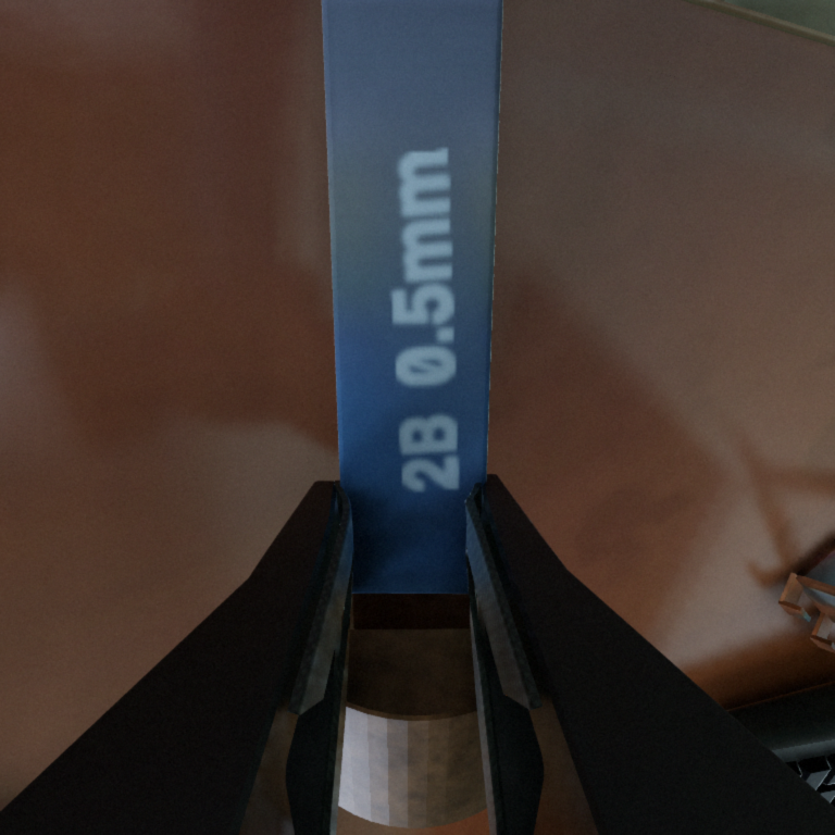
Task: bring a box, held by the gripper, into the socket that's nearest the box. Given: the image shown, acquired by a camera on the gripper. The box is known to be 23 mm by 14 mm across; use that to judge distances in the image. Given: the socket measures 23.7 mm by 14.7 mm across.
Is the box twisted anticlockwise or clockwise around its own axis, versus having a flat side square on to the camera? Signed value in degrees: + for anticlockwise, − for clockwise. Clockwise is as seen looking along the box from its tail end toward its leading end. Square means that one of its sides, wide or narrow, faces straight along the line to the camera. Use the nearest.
-0.7
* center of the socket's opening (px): [415, 596]
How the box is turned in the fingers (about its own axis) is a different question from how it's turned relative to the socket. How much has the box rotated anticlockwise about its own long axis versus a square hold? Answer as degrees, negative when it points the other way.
-1.1
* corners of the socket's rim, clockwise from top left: [351, 566], [479, 565], [486, 628], [346, 629]
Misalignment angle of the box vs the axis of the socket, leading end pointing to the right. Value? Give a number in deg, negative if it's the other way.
0.6
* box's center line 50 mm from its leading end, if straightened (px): [416, 316]
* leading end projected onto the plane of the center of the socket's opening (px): [413, 597]
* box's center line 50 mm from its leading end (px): [413, 287]
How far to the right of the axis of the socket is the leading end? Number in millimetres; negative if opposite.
-0.4
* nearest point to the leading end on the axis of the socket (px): [416, 571]
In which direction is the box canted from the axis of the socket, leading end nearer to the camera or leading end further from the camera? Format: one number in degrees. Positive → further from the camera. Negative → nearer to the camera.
-13.5
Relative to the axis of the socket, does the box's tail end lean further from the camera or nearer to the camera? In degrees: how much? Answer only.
further, 13.5 degrees
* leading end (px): [413, 572]
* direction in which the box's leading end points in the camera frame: [0.00, 0.93, 0.37]
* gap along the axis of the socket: 6.2 mm
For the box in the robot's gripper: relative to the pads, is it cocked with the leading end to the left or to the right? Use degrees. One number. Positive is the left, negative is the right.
0.0
